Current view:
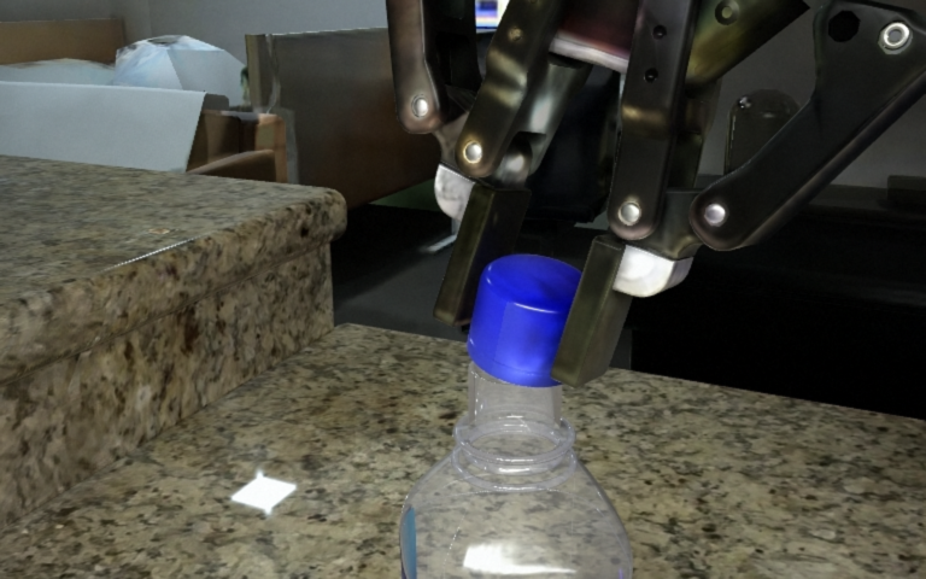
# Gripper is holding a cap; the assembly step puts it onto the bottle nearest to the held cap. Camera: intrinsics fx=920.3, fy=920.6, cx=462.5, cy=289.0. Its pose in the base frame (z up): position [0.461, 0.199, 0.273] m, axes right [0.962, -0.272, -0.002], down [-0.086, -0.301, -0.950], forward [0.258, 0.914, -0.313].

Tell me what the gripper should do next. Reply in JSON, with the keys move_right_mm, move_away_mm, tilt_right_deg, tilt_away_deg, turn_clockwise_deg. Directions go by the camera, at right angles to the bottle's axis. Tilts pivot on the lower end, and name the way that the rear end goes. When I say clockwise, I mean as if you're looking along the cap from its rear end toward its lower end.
{"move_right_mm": -2.2, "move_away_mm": 1.5, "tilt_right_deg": -9, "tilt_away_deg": 10, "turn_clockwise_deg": 0}

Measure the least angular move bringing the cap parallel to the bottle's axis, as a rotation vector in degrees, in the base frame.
[-12, -6, 0]

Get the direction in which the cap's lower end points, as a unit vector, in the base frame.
[-0.10, 0.21, -0.97]

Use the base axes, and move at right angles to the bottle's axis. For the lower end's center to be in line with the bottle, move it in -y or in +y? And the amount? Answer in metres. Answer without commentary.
+y, 0.0021 m

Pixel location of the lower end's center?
(523, 354)

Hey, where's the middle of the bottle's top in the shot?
(515, 367)

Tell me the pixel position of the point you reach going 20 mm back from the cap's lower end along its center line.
(538, 288)

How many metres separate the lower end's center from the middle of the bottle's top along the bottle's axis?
0.0046 m

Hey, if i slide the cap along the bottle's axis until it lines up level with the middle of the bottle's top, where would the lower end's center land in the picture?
(523, 370)
